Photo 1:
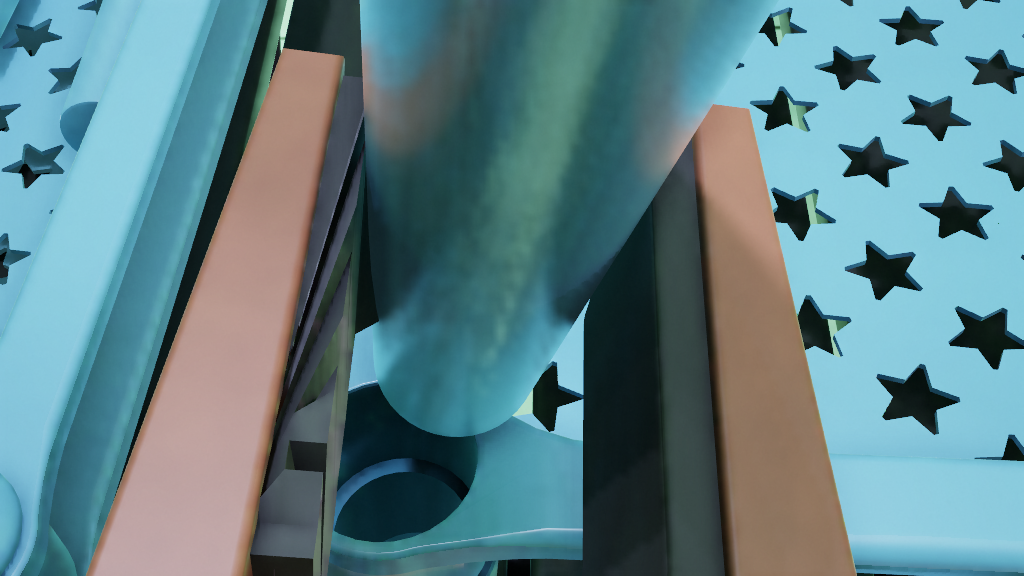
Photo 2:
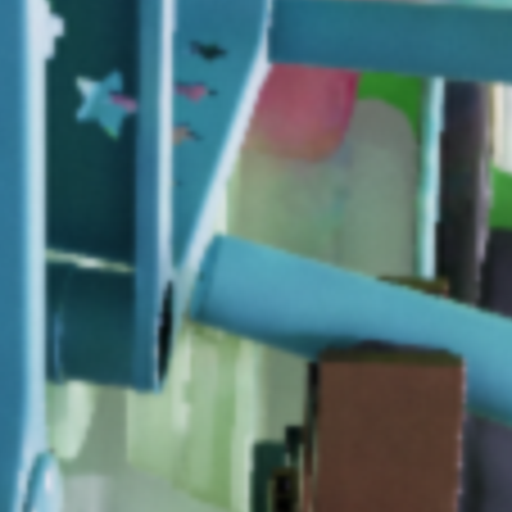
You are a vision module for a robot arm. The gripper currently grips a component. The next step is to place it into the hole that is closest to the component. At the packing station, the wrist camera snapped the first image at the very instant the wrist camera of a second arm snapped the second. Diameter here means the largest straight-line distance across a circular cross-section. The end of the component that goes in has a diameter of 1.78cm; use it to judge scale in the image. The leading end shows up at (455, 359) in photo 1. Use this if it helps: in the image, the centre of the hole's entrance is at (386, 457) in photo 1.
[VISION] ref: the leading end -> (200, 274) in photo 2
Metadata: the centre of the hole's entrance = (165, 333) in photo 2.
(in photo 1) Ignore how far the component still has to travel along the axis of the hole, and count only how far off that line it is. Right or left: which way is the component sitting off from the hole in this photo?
right

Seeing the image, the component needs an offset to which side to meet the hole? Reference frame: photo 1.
The left

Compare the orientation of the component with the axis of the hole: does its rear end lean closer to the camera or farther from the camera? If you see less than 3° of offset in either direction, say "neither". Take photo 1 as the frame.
closer

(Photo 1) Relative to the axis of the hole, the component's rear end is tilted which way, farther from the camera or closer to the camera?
closer

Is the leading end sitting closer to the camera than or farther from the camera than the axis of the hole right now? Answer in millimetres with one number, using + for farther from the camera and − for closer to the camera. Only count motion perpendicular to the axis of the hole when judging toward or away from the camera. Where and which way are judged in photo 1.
+7.5

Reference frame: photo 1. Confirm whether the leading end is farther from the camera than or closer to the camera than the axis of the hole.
farther

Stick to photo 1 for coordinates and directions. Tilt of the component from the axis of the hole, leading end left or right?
left

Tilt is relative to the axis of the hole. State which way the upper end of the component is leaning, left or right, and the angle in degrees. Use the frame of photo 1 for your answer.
Right, 4 degrees

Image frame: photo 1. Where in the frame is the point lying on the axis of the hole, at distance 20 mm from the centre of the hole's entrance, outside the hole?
(364, 350)

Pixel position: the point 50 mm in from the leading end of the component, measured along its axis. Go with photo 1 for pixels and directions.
(509, 159)

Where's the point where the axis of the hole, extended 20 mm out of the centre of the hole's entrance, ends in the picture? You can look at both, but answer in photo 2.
(271, 343)

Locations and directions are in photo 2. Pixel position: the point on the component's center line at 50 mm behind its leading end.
(446, 352)

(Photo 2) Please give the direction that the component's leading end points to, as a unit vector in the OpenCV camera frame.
[-0.95, -0.31, -0.08]

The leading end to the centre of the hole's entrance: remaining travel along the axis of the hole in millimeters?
5.3 mm

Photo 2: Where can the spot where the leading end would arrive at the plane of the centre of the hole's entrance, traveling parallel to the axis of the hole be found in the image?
(172, 271)

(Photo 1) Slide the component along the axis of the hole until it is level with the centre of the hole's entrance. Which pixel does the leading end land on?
(457, 386)
